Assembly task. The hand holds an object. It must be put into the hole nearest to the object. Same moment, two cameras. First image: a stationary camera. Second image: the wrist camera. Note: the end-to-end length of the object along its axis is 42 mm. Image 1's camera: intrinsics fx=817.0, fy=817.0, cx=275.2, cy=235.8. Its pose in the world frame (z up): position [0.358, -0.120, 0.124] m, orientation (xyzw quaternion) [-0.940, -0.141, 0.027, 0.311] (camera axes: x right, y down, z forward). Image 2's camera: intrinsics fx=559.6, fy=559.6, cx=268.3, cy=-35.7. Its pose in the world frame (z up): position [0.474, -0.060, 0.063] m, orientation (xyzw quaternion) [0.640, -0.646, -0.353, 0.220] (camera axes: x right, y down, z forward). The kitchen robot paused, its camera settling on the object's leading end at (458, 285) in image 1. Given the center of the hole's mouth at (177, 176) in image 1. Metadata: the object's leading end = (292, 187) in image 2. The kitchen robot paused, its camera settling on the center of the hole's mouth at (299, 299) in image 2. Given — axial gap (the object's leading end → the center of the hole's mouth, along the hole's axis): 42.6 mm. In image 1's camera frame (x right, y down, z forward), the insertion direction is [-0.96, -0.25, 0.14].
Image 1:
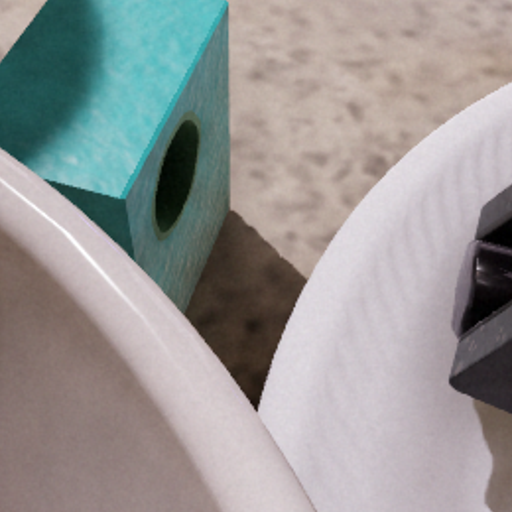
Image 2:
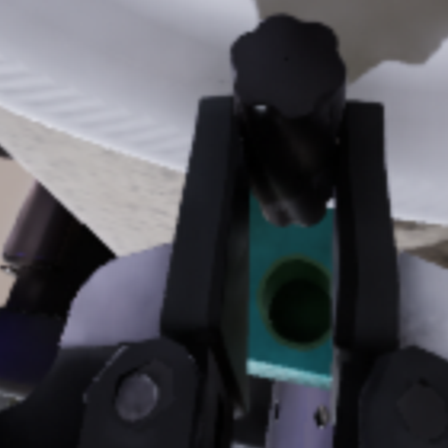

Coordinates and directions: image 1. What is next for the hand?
Move the object 5.2 mm toward the top of the picture and 8.2 mm toward the viewer. Then slide it straight in.
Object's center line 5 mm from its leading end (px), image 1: (492, 295)
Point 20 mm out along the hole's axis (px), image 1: (312, 210)
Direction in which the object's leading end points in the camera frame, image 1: [-0.96, -0.27, 0.12]
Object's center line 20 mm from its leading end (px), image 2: (287, 136)
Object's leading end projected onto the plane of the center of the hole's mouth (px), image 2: (302, 254)
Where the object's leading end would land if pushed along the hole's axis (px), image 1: (182, 214)

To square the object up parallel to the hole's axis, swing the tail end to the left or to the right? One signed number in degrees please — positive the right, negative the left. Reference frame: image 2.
-0.6

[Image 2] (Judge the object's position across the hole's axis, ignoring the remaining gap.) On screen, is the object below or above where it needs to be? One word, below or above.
above

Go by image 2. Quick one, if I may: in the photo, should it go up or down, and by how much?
Down, 9.6 mm
